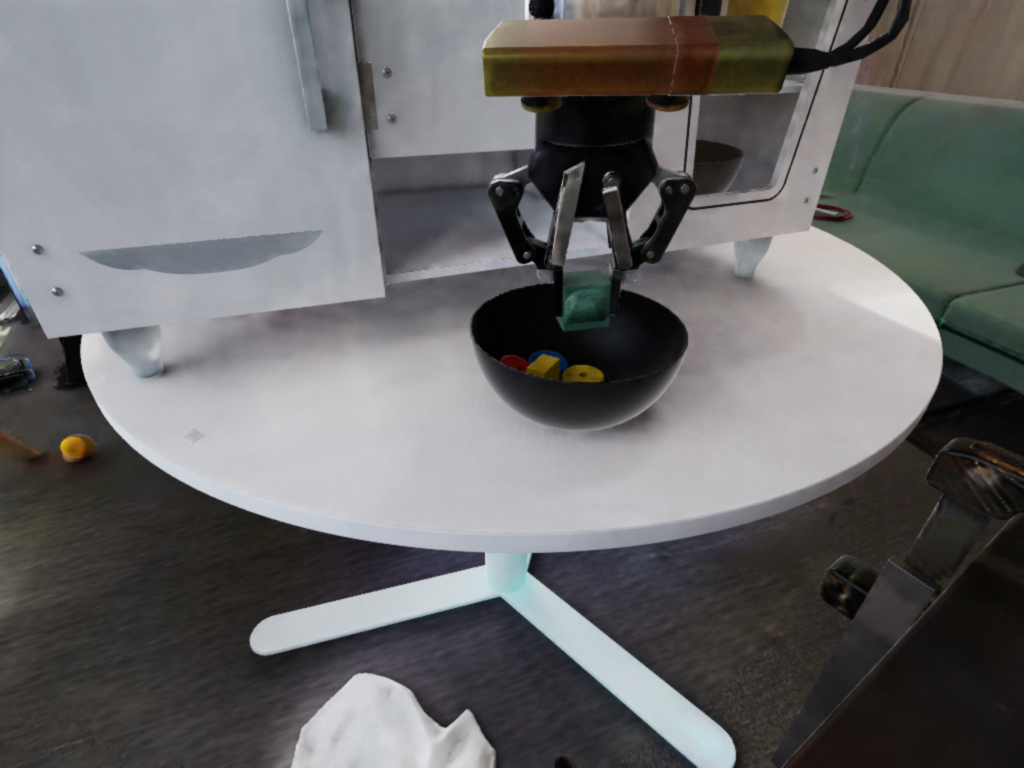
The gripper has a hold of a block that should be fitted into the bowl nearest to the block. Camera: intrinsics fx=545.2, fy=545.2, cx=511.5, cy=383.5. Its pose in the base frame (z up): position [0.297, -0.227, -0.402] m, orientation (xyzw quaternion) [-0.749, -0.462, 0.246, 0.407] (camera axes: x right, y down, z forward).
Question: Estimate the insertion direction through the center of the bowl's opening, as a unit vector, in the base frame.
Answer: [0.00, 0.00, -1.00]
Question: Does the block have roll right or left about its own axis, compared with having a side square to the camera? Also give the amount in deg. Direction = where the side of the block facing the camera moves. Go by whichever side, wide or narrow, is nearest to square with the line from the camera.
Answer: 17° right
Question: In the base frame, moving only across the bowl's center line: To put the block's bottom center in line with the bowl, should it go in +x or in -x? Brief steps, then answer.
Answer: Move right ≈ -2.8 mm, along [0.57, 0.82, 0.00]
Move away from the camera ≈ 0.6 mm, along [-0.82, 0.57, 0.00]
x: -2.8 × 0.57 + 0.6 × -0.82 = -2.1 mm
So: -x
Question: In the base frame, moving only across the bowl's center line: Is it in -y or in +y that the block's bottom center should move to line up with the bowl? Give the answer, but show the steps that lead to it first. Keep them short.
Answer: Move right ≈ -2.8 mm, along [0.57, 0.82, 0.00]
Move away from the camera ≈ 0.6 mm, along [-0.82, 0.57, 0.00]
y: -2.8 × 0.82 + 0.6 × 0.57 = -2.0 mm
So: -y
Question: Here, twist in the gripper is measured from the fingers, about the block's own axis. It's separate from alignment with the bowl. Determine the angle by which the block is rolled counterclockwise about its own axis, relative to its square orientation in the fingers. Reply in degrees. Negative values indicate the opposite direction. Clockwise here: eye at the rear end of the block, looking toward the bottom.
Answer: 14
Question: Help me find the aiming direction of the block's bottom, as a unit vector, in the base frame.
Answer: [0.02, 0.03, -1.00]
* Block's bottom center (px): [581, 320]
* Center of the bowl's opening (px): [577, 324]
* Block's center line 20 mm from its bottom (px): [582, 297]
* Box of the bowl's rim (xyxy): [471, 283, 685, 382]
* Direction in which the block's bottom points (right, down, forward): [0.03, 0.84, 0.54]
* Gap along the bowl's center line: 3.8 mm
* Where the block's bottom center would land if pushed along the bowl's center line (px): [580, 325]
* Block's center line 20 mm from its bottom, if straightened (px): [583, 297]
